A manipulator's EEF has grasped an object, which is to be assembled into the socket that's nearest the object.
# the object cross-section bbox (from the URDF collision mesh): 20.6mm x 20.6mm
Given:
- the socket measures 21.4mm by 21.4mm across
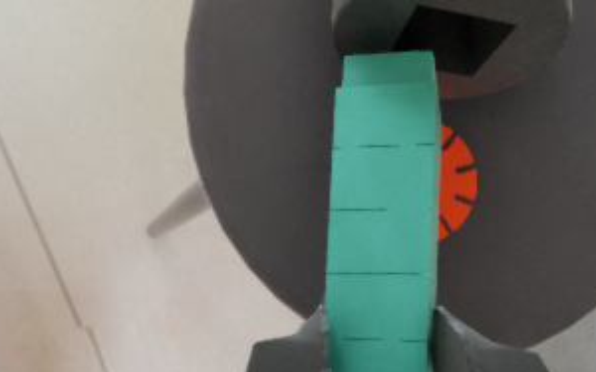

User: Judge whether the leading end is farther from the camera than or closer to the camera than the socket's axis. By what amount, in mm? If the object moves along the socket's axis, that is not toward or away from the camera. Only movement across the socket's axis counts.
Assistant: 3 mm farther

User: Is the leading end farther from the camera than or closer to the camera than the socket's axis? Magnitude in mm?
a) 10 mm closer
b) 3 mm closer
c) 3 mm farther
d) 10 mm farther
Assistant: c

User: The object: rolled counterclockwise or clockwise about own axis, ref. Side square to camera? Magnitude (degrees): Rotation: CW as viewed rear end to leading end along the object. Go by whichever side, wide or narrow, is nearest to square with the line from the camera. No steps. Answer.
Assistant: 8.6° counterclockwise

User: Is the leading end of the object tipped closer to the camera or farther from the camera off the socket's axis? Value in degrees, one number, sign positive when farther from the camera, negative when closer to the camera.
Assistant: -1.7

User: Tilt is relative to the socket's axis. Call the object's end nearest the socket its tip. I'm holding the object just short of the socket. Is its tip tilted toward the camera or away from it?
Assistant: Toward the camera.

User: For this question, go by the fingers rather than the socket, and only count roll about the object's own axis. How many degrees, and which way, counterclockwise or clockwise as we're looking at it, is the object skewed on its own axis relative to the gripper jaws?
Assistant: 13.5 degrees counterclockwise

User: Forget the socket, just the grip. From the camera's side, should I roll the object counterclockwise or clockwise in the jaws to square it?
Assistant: clockwise

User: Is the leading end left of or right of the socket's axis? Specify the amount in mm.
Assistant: 11 mm left

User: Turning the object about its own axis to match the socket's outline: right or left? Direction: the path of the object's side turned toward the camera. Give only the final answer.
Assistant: right

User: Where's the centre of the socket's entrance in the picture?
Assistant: [447, 44]

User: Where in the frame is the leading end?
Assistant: [393, 74]

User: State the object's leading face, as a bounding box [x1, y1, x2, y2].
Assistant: [343, 48, 438, 95]

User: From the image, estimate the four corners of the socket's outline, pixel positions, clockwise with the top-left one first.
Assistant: [417, 4], [517, 25], [471, 76], [384, 61]

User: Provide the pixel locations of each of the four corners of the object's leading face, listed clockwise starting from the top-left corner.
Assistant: [343, 54], [432, 48], [438, 91], [359, 95]

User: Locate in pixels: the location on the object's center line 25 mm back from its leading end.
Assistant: [388, 184]

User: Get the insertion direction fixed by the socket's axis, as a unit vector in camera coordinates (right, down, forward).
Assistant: [0.06, -0.99, 0.12]

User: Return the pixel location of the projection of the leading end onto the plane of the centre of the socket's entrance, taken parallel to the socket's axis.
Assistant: [394, 53]
